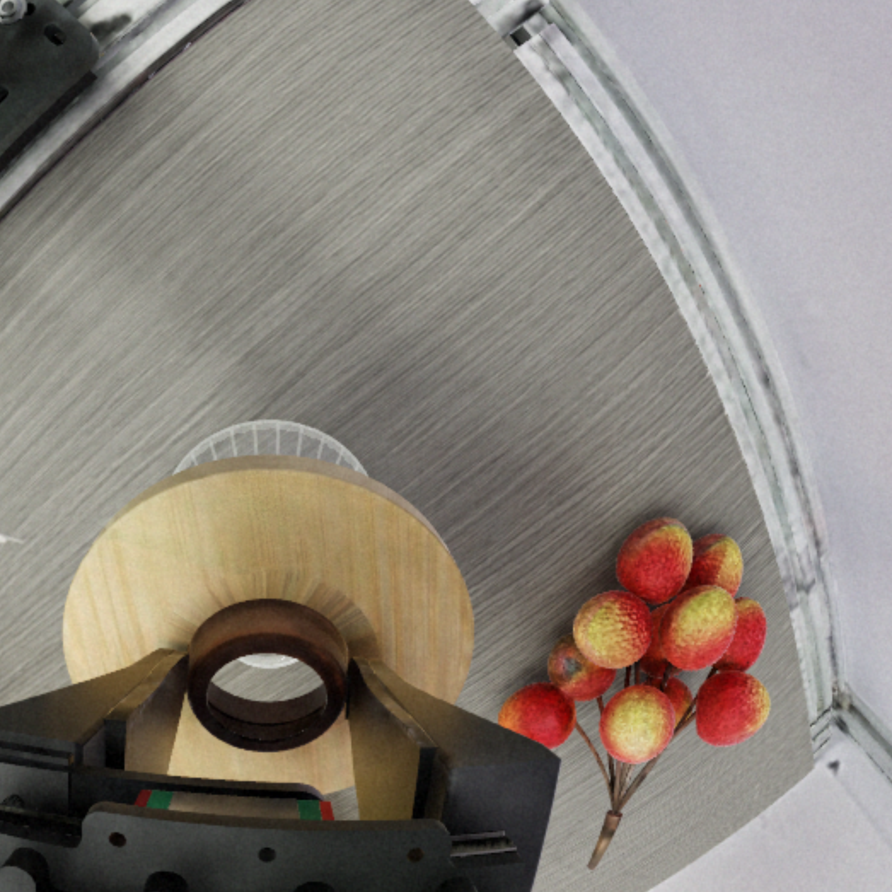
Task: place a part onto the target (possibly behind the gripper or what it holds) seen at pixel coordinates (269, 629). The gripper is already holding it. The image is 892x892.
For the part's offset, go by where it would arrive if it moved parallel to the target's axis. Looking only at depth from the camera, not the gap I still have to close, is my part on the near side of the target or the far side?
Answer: It's on the near side.
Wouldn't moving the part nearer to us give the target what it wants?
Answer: No
